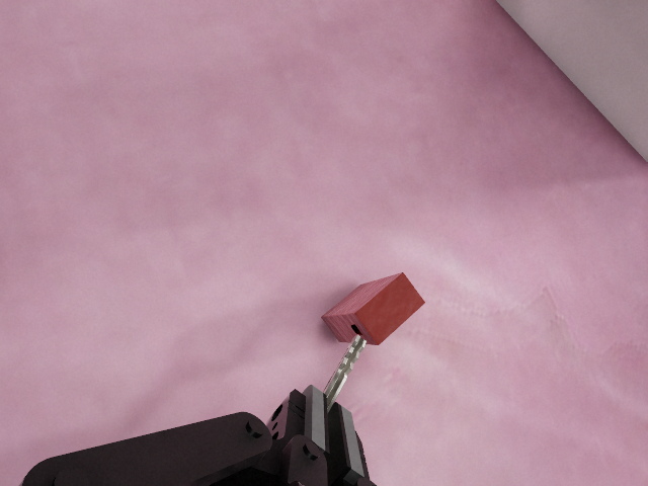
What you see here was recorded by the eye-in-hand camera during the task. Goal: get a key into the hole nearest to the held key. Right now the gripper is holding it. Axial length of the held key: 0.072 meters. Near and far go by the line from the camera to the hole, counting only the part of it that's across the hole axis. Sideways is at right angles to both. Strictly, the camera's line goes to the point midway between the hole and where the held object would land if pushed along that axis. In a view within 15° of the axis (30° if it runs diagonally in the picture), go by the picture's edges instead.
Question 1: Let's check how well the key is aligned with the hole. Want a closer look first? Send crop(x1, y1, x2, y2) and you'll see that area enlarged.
crop(280, 280, 410, 410)
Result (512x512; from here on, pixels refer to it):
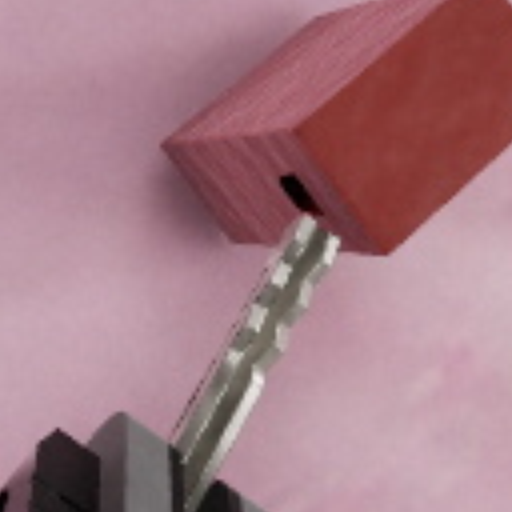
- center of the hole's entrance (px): (298, 194)
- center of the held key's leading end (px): (315, 224)
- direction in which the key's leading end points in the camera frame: [0.51, -0.76, 0.41]
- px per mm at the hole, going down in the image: 9.2
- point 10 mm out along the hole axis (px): (231, 252)
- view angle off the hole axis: 74°
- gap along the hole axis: 3 mm
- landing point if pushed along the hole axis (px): (334, 207)
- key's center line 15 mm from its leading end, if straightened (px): (210, 317)
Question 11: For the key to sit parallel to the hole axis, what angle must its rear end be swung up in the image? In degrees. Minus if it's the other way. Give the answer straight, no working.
18
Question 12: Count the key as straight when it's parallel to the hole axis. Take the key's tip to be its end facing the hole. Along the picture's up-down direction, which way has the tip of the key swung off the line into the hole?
Upward
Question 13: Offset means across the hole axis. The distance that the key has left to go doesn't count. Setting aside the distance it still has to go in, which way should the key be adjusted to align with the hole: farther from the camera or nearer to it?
Farther
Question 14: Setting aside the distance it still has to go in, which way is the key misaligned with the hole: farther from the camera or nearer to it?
Nearer
